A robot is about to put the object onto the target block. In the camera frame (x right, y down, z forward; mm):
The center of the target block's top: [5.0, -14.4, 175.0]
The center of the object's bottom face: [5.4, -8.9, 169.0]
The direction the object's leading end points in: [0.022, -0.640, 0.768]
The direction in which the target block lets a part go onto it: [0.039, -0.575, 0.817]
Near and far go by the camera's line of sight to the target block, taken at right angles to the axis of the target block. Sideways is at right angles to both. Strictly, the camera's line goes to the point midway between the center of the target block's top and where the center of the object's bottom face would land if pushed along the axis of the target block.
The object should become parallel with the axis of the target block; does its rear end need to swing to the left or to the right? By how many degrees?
1 degree left
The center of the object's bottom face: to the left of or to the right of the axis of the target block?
Right
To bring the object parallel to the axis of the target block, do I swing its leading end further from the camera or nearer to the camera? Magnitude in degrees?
5 degrees further
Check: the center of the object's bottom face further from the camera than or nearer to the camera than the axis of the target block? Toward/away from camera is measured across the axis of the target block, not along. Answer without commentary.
Further
